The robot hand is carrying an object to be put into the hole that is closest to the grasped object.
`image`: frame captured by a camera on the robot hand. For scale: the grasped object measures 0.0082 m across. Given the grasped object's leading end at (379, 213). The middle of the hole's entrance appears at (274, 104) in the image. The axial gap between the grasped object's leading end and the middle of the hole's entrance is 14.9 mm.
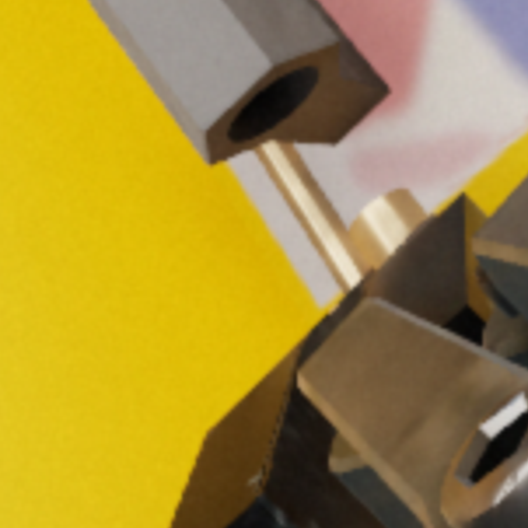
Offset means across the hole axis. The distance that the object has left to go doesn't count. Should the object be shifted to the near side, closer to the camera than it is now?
Yes

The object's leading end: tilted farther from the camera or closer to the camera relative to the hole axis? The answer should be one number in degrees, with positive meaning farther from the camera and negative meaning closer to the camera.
+8

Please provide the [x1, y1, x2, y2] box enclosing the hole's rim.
[228, 66, 319, 142]

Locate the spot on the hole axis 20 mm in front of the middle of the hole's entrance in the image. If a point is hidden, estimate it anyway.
(385, 249)

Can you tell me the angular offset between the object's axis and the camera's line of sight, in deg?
70°

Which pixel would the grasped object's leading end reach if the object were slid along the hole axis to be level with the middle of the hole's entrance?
(300, 112)
